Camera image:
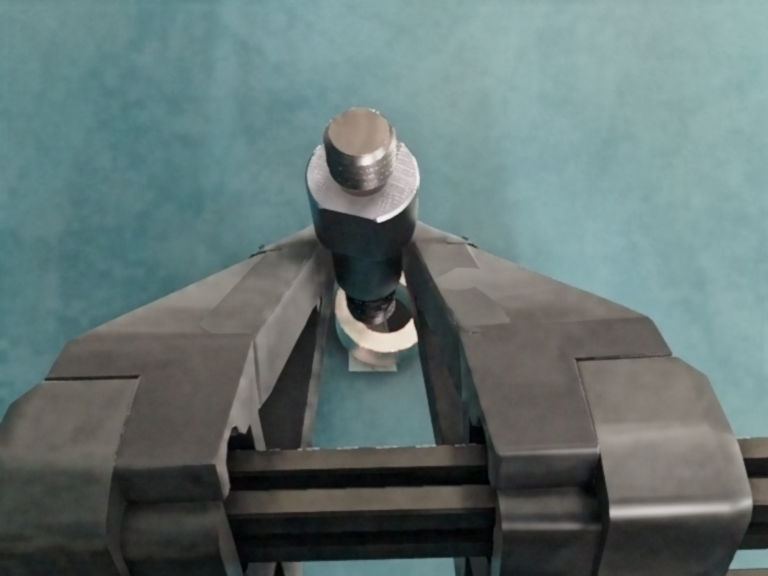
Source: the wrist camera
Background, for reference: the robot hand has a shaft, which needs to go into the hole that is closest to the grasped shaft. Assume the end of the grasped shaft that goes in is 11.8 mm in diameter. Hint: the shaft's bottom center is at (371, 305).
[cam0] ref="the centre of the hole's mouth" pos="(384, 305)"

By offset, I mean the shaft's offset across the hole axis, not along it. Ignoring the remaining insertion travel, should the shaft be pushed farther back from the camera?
Yes.

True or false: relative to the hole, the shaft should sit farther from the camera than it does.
True

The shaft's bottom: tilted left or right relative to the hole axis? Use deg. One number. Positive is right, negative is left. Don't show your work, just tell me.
4.1
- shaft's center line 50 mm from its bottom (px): (363, 190)
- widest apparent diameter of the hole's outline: 60 px
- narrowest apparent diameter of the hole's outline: 54 px
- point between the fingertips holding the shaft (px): (367, 239)
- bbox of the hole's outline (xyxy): [354, 278, 414, 333]
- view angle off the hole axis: 24.6°
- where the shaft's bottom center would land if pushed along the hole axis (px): (370, 318)
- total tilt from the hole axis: 4.1°
